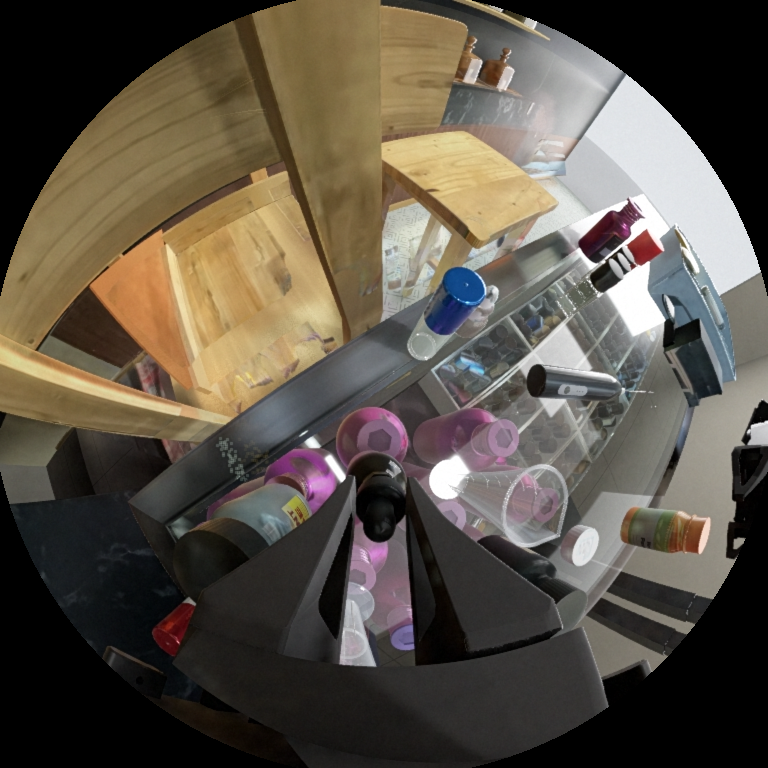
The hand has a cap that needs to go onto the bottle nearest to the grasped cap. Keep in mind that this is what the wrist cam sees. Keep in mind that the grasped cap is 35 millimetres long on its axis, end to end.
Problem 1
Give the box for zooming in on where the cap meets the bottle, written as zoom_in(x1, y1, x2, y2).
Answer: zoom_in(330, 450, 430, 550)
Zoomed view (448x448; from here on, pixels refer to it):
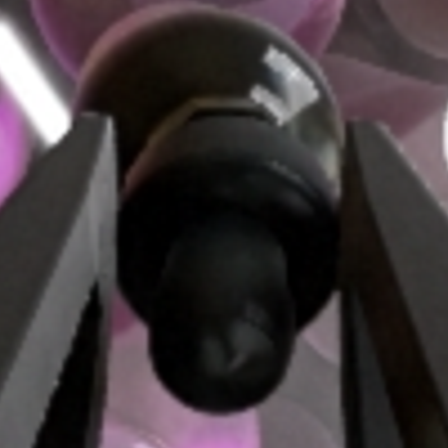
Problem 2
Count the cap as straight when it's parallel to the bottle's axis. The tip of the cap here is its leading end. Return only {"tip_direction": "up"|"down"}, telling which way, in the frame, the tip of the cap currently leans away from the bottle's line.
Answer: {"tip_direction": "up"}
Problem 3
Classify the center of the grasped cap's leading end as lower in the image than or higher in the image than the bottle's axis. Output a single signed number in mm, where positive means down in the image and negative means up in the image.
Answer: 2
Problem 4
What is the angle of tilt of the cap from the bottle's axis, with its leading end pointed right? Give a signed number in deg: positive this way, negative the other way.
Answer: 7
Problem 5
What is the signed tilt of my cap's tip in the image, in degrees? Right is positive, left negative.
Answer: 7°
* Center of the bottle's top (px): (227, 181)
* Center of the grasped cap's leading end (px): (228, 213)
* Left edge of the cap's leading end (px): (120, 209)
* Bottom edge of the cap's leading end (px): (229, 308)
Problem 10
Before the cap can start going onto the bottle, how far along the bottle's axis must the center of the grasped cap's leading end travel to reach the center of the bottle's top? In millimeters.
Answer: Can't tell exactly when looking along the axis: roughly 1 to 16 mm. A side view would settle it.
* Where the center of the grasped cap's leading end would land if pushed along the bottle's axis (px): (222, 201)
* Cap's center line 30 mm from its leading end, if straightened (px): (269, 287)
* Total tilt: 12°
